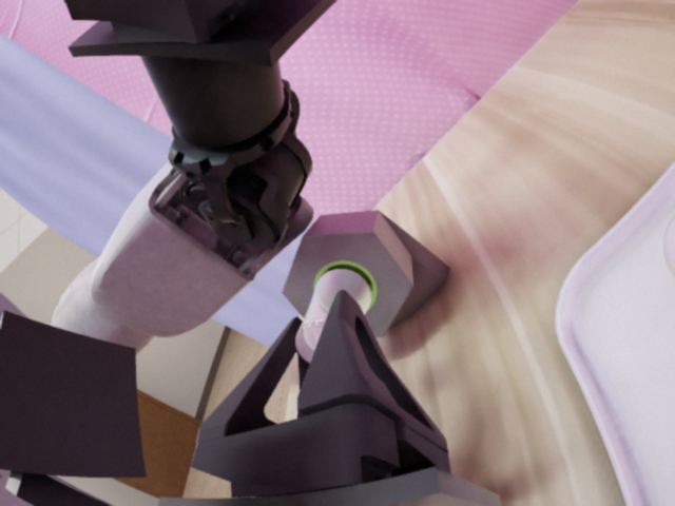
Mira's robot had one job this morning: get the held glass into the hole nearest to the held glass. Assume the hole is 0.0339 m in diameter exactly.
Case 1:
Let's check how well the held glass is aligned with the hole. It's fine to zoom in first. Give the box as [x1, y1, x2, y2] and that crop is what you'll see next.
[290, 250, 400, 360]
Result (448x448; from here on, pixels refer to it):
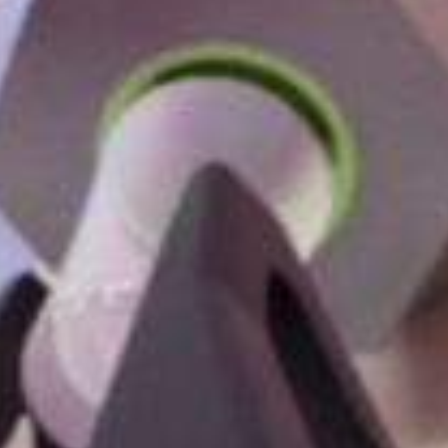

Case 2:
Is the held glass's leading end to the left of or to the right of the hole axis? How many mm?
left, 0.3 mm

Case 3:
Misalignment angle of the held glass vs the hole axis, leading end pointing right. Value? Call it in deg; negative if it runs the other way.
+2
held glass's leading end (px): (215, 185)
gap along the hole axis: 7.5 mm
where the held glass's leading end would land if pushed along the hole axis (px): (223, 161)
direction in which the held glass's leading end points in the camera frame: [0.19, -0.31, 0.93]
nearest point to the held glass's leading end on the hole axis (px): (216, 188)
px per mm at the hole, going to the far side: 5.9
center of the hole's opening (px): (224, 164)
